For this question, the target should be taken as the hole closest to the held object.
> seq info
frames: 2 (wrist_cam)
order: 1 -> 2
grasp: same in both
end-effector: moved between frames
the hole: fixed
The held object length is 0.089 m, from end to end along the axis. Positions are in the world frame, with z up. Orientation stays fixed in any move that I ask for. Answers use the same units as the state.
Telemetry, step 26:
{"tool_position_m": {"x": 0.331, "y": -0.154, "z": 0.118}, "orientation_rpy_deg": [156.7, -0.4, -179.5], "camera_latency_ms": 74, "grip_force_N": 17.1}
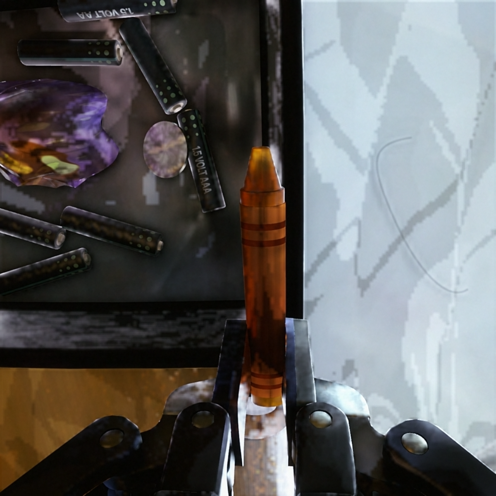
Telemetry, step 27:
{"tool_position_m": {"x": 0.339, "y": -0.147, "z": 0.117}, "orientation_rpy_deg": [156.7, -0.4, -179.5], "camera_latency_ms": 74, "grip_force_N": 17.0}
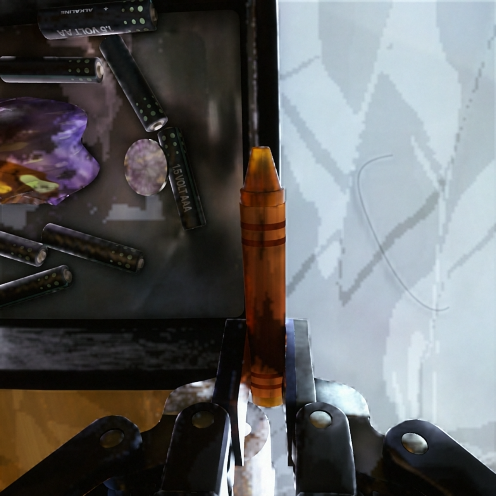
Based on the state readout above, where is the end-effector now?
{"x": 0.339, "y": -0.147, "z": 0.117}

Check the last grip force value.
17.0 N

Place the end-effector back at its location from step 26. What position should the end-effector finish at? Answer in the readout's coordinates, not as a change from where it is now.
{"x": 0.331, "y": -0.154, "z": 0.118}
